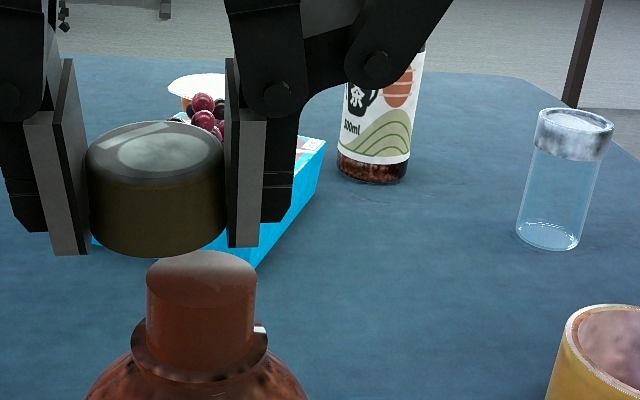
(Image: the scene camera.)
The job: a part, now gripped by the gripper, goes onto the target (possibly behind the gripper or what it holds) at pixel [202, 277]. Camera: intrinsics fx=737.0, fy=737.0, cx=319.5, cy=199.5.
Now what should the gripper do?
Tilt the part's upper end 3 degrees to the right and 6 degrees away from the viewer, pivoting on its lower end. Move the part 9.6 mm to the right and 7.1 mm toward the viewer. Then slide it straight on.
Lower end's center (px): [160, 218]
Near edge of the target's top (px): [203, 308]
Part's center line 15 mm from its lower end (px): [155, 160]
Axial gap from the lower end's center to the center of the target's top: 11.1 mm
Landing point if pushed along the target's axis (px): [160, 261]
